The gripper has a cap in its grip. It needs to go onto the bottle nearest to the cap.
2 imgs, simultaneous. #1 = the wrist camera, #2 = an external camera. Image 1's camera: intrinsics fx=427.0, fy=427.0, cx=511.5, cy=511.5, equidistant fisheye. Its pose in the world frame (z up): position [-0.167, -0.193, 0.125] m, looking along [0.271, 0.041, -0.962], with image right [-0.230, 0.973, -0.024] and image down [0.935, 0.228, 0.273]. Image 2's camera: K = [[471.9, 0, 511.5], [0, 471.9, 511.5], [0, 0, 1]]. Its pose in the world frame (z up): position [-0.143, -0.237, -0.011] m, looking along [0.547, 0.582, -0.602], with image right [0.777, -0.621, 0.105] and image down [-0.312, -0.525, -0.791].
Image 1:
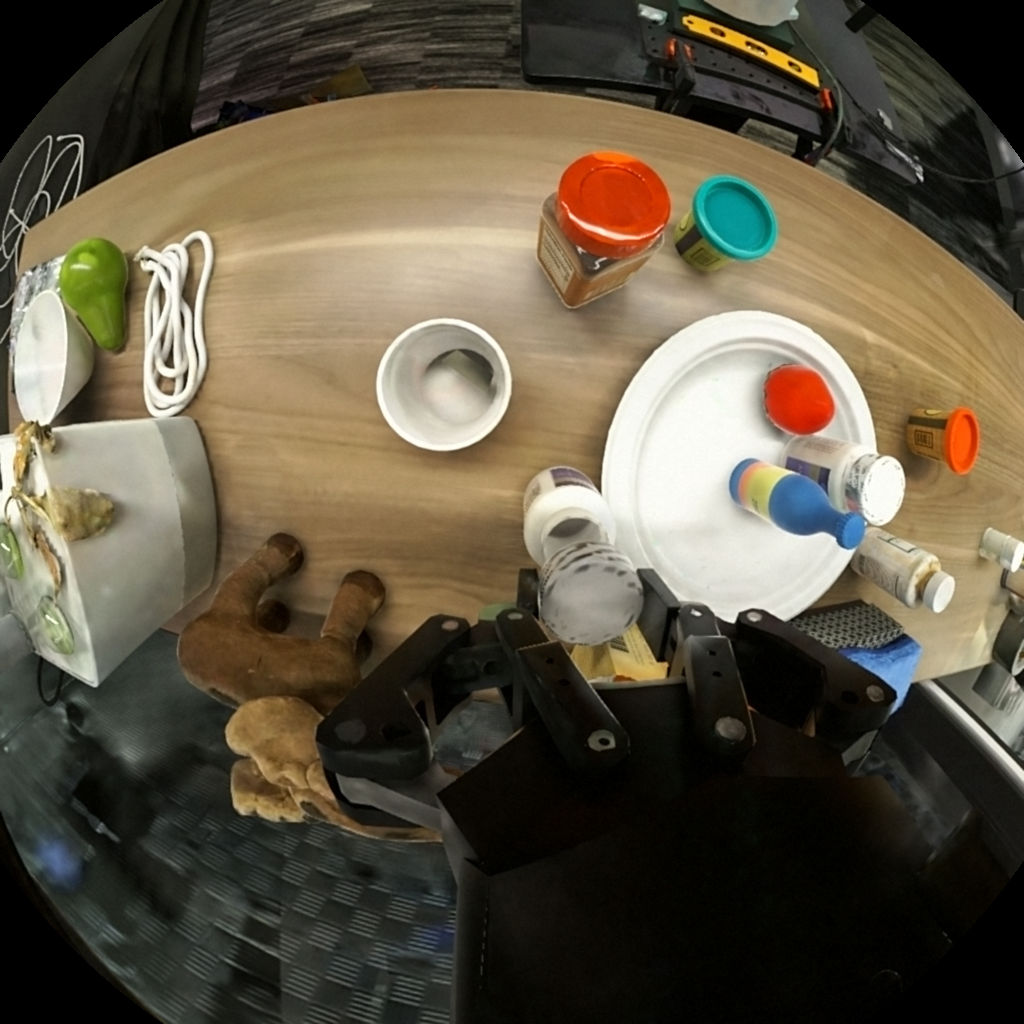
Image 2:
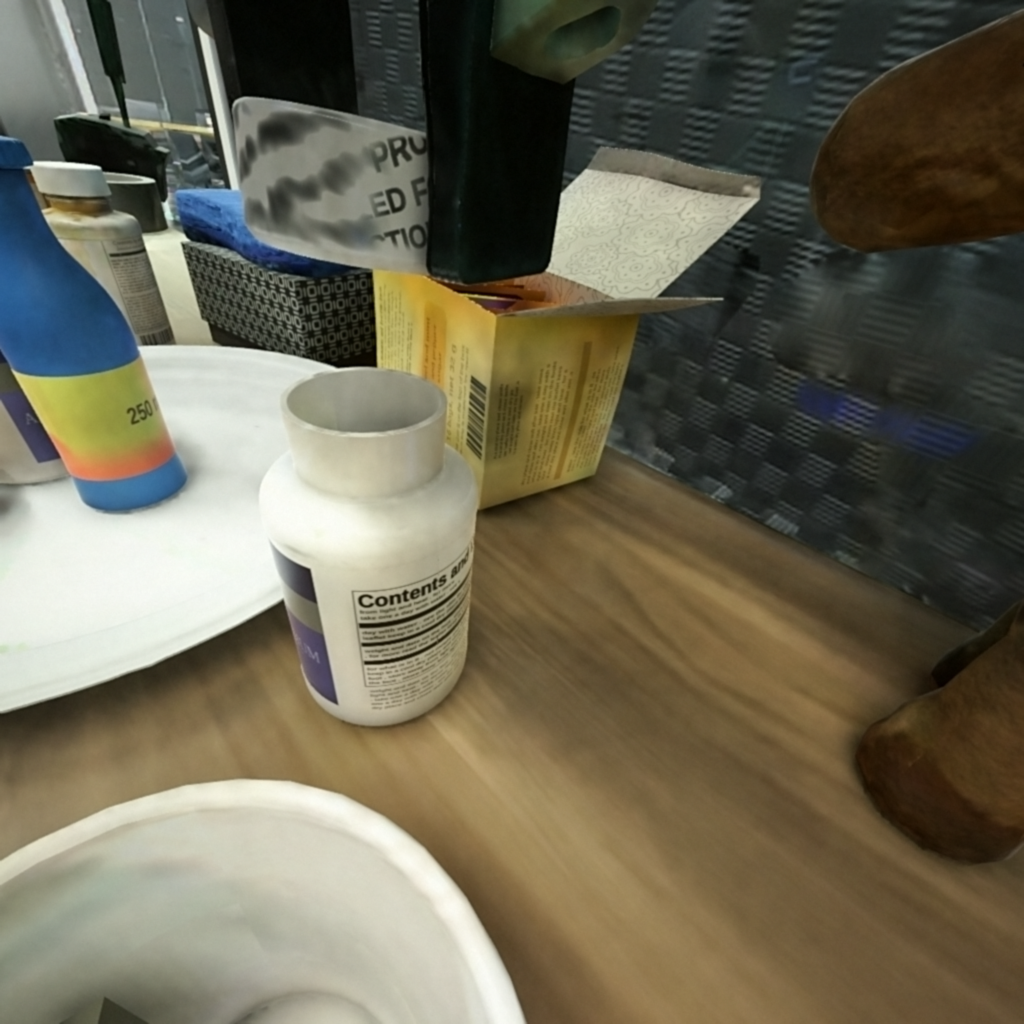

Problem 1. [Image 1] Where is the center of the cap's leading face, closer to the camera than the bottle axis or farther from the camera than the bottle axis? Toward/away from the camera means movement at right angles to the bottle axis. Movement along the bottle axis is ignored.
Farther
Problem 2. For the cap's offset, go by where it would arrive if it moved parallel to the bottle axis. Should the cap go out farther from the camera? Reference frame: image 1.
No
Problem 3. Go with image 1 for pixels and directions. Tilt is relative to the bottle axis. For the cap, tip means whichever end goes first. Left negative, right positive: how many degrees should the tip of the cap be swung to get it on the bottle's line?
-2°
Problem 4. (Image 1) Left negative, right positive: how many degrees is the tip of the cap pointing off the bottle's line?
2°
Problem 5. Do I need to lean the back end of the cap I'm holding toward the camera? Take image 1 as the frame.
Yes.
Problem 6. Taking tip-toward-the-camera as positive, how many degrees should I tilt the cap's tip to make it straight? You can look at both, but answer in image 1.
-6 degrees
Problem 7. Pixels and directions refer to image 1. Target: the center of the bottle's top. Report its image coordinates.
[575, 548]
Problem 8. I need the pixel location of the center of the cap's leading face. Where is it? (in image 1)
[586, 581]
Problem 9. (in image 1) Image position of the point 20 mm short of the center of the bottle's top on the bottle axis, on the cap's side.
[581, 566]
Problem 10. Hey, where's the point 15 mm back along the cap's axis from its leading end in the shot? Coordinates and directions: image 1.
[591, 603]
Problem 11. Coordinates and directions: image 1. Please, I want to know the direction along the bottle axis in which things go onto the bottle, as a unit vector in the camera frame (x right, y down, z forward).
[0.02, -0.27, 0.96]
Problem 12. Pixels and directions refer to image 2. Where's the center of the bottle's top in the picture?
[366, 397]
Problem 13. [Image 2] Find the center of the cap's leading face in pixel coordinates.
[373, 254]
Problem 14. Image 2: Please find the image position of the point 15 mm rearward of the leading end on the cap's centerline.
[374, 145]
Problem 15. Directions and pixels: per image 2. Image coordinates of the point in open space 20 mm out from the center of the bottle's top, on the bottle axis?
[357, 285]
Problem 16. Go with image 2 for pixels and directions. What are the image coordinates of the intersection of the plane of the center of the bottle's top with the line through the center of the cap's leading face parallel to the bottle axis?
[381, 387]
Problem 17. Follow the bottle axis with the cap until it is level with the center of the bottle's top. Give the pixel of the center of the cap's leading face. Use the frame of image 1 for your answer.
[579, 559]
